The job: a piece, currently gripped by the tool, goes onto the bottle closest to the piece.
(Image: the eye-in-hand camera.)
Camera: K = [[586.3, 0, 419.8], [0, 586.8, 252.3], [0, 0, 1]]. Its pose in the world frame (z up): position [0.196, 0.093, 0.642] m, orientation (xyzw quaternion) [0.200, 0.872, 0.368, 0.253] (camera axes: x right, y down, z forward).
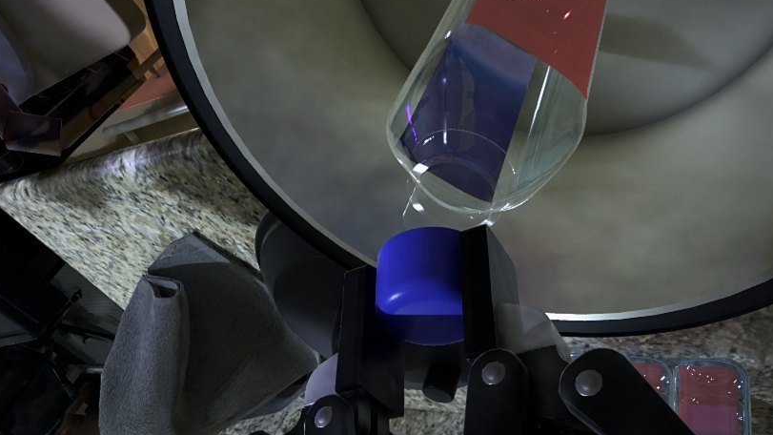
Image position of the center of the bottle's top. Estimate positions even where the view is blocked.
x=442, y=228

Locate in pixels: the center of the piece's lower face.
x=432, y=261

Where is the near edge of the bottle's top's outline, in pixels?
x=452, y=201

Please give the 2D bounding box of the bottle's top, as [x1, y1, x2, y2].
[402, 197, 483, 256]

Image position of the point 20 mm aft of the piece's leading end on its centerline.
x=433, y=322

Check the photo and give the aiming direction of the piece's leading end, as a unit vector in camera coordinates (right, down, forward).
[0.01, -0.79, 0.61]

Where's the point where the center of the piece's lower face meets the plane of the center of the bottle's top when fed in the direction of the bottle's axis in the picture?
x=448, y=220

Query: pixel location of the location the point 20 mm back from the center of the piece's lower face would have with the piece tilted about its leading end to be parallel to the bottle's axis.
x=411, y=319

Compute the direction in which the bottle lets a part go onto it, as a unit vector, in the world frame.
[0.00, 0.00, -1.00]

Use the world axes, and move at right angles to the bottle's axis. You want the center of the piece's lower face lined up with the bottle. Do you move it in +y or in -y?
+y

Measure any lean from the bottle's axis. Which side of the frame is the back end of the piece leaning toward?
Right

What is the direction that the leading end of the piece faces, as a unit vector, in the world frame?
[0.22, -0.17, -0.96]

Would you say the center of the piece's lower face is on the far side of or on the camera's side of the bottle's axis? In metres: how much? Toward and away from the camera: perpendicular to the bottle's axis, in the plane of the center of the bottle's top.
camera's side, 0.0042 m

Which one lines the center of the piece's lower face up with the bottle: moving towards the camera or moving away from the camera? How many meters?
away, 0.0042 m
